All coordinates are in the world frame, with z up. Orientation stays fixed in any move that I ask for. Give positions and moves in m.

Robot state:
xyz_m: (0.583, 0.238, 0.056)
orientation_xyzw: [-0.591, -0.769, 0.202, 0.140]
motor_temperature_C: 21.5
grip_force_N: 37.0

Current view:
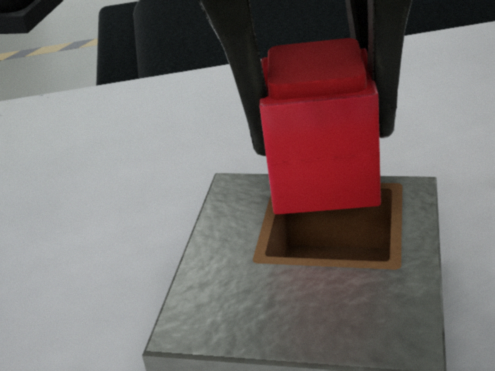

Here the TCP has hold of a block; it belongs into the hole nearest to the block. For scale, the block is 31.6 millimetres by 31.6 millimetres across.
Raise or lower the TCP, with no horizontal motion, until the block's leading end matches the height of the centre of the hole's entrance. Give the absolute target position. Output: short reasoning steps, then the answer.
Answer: Now at (0.583, 0.238, 0.056)
Move by (0.000, 0.000, -0.006)
x: 0.583 + 0.000 = 0.583
y: 0.238 + 0.000 = 0.238
z: 0.056 - 0.006 = 0.050
=> (0.583, 0.238, 0.050)
